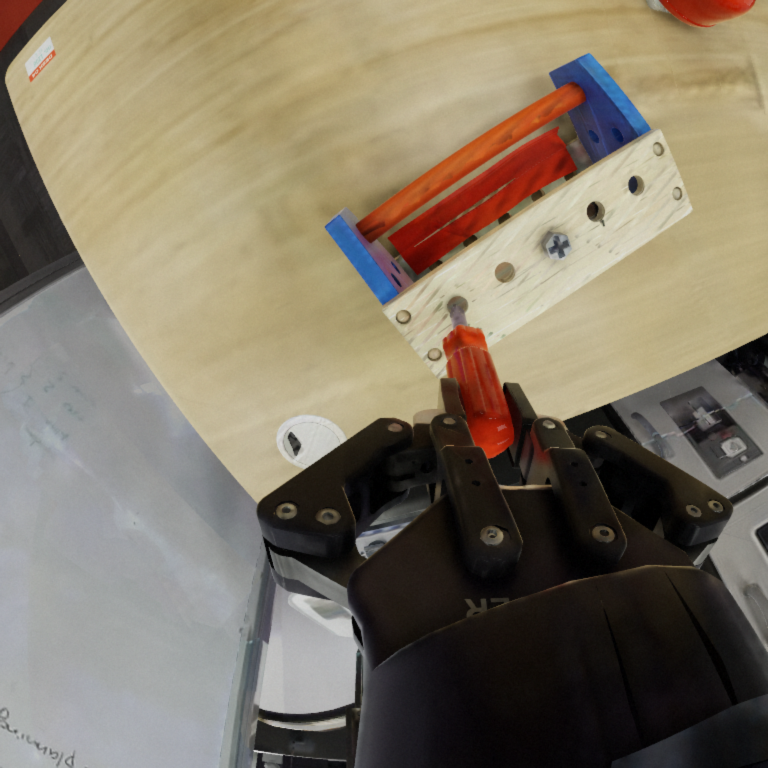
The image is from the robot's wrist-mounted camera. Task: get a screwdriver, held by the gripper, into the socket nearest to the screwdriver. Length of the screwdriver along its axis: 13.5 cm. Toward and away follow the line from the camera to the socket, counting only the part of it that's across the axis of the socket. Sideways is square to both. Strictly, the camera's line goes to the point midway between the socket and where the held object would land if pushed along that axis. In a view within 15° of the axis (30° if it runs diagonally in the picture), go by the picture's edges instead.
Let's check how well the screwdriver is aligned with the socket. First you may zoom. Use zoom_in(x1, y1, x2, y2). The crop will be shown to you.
zoom_in(410, 250, 510, 350)
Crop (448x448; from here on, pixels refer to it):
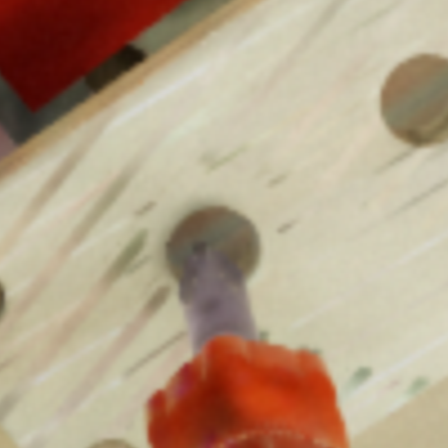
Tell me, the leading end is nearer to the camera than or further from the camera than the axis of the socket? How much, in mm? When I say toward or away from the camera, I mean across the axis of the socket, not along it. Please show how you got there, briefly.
Leading end at [204, 256], socket at [214, 252]
Gap along the axis ≈ 5.2 mm
Pushed straight in, it lands at [198, 244]
Its miss has a component of 13.5 px nearer to the camera
Scale that way ≈ 5.99 px/mm
Offset = 13.5 / 5.99 = 2.3 mm
Answer: nearer, 2.3 mm
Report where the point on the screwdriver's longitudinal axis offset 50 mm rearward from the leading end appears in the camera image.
[240, 405]
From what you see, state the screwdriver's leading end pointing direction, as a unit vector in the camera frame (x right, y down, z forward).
[0.07, -0.55, 0.83]
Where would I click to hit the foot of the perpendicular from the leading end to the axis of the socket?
[220, 264]
